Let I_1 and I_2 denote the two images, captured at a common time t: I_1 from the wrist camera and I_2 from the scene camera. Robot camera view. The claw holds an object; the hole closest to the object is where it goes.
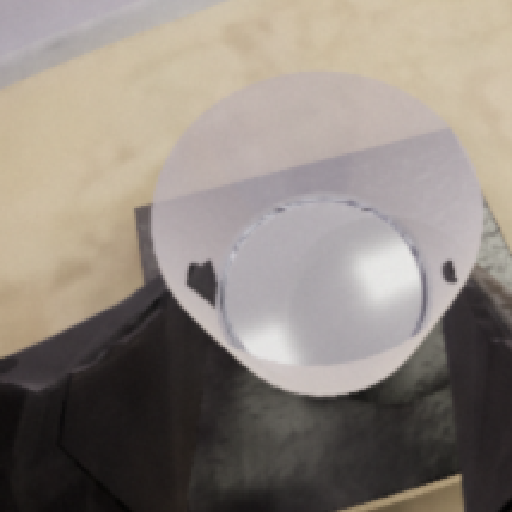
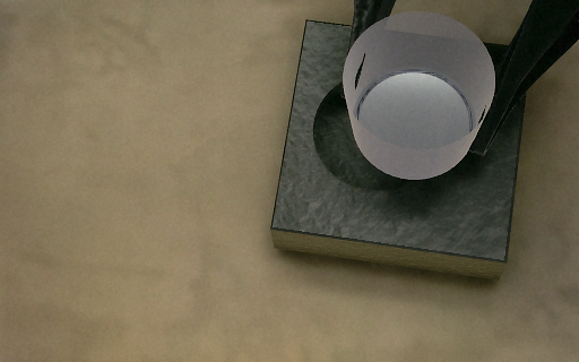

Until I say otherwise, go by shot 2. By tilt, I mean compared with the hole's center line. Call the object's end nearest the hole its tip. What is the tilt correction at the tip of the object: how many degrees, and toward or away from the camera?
3° away from the camera
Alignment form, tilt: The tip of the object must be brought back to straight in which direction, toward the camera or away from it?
The tip must be brought back 3° away from the camera.
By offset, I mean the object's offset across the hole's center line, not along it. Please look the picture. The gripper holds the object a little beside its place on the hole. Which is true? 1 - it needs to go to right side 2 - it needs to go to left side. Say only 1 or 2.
2
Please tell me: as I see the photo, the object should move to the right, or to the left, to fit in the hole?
To the left
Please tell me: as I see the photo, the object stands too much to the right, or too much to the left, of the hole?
Too much to the right
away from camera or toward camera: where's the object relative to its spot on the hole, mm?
toward camera, 1.8 mm
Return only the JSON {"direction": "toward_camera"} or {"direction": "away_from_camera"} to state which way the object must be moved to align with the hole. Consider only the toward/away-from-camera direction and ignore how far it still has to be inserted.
{"direction": "away_from_camera"}
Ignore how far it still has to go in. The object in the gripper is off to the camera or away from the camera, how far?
To the camera, 1.8 mm.
